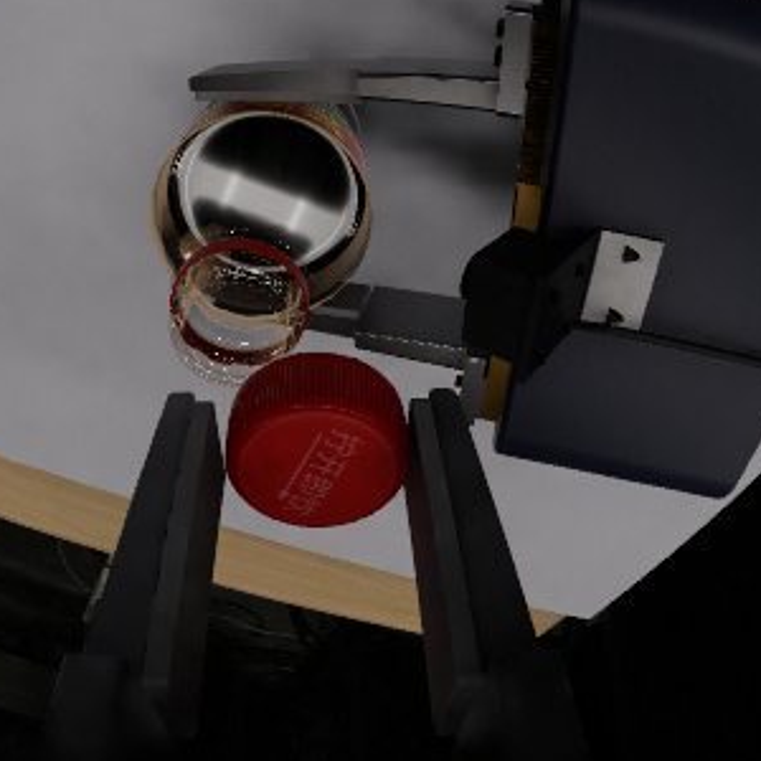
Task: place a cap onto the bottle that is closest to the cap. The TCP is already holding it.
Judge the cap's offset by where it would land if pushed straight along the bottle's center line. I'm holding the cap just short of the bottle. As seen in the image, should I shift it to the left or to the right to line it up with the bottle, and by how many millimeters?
To the left, 17 mm

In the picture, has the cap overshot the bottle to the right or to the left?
It has overshot to the right.

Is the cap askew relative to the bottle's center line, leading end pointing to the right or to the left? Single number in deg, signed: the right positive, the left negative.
-1

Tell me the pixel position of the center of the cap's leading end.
(317, 421)

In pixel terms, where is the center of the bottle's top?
(232, 339)

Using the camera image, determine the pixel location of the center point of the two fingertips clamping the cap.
(312, 437)

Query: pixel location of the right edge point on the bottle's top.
(294, 346)

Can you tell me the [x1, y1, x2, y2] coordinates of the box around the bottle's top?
[170, 285, 294, 388]

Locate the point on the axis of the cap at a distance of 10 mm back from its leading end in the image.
(317, 462)

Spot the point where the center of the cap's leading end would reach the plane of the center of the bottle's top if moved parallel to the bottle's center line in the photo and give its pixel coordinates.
(319, 344)
